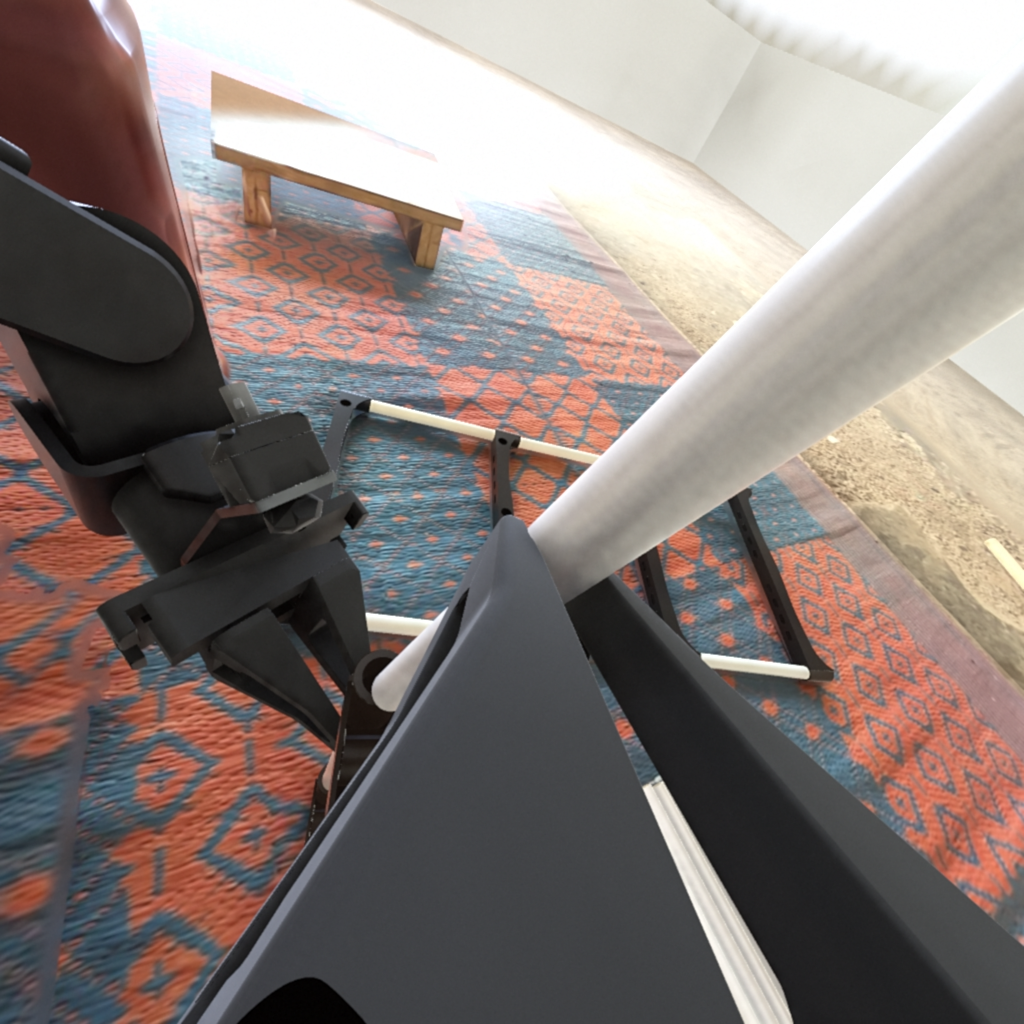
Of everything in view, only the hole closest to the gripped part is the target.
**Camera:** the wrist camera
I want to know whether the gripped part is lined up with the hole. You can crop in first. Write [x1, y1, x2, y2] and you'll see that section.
[330, 620, 470, 760]
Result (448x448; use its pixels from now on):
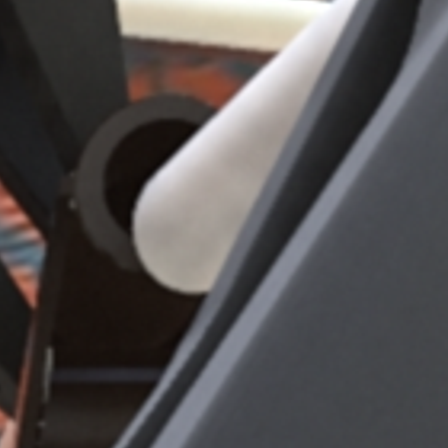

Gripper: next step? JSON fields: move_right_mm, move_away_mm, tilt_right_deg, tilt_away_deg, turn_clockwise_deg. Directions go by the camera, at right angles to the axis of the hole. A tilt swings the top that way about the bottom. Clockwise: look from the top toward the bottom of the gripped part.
{"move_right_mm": -5.0, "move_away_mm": 3.7, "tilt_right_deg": -7, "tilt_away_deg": 5, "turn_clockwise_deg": 0}
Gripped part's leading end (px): [199, 223]
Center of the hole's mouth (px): [167, 180]
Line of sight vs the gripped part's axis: 17°
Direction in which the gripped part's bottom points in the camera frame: [-0.45, 0.49, 0.75]
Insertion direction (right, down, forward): [-0.37, 0.61, 0.70]
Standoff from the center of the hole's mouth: 2.9 mm
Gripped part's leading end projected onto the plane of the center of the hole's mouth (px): [194, 232]
